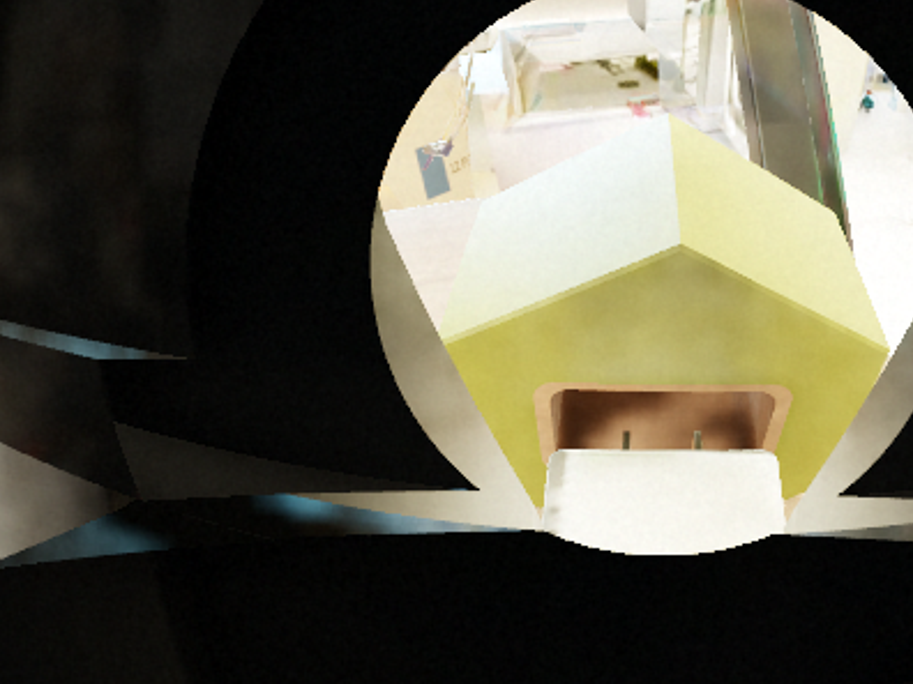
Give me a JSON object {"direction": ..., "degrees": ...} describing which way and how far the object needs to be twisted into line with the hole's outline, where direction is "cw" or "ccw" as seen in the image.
{"direction": "cw", "degrees": 2}

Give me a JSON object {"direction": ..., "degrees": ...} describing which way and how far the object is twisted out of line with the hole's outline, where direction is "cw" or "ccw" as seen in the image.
{"direction": "ccw", "degrees": 2}

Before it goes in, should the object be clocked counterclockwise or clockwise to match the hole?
clockwise

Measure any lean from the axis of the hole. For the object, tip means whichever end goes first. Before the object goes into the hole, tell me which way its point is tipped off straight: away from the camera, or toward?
Toward

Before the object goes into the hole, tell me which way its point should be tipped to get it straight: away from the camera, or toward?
Away
